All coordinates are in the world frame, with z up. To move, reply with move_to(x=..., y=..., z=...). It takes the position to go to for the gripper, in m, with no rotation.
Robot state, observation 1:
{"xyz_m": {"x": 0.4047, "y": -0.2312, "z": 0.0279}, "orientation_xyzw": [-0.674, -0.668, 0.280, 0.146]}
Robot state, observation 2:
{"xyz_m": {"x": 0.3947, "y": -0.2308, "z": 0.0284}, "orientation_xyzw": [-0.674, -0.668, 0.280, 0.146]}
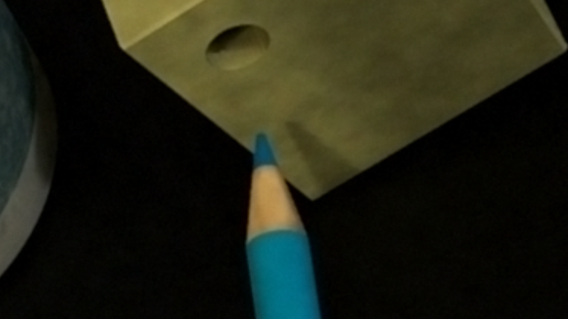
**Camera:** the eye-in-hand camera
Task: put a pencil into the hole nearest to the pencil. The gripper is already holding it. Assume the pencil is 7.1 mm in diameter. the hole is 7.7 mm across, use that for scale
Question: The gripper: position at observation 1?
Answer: {"x": 0.4047, "y": -0.2312, "z": 0.0279}

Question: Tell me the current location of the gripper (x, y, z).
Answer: {"x": 0.3947, "y": -0.2308, "z": 0.0284}
